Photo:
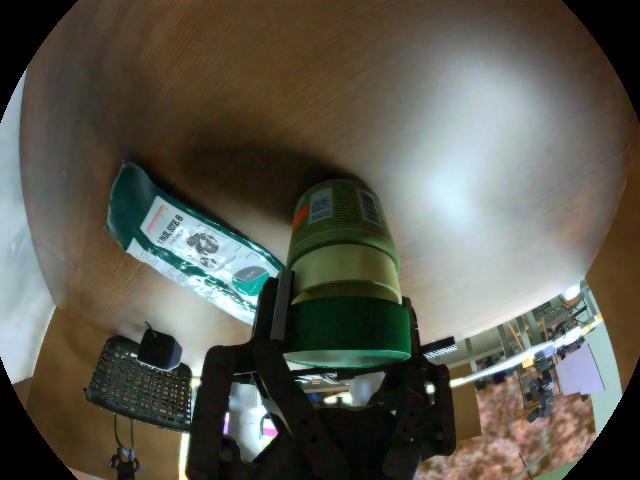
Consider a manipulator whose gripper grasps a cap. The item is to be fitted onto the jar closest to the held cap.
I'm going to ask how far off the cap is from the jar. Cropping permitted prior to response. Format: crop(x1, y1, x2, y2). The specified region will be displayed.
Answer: crop(200, 180, 440, 420)
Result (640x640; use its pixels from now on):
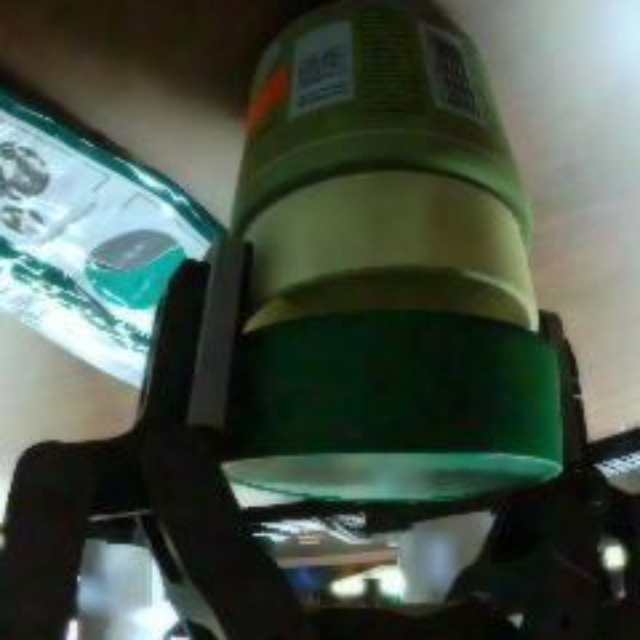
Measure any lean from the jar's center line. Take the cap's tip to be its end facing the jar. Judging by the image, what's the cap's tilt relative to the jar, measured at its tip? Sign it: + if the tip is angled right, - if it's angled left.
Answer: 3.0°
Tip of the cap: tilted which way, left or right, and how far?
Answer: 3.0° to the right
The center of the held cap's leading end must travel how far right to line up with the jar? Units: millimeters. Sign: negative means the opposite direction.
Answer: 0.2
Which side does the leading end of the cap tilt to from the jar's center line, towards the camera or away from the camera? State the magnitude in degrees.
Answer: Towards, 5.2°
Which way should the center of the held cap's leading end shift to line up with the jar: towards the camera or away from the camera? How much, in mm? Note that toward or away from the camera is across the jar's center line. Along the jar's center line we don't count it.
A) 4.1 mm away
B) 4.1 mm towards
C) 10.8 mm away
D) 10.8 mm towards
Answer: B
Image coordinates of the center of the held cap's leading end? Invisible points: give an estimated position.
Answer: [387, 375]
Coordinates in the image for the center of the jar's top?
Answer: [387, 347]
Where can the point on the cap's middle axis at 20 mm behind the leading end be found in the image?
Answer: [386, 471]
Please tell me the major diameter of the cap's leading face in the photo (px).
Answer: 338 px
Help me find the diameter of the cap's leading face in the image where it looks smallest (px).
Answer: 107 px
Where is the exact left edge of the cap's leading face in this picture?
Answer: [224, 373]
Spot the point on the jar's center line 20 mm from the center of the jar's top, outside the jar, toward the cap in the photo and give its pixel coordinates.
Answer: [392, 441]
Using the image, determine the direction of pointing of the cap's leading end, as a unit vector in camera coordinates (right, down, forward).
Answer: [0.05, -0.79, 0.61]
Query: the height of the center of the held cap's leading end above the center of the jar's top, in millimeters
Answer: 4.5 mm
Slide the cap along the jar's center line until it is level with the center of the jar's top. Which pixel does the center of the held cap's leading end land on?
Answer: [386, 356]
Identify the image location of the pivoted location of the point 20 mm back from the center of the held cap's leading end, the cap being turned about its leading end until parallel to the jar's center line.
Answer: [392, 469]
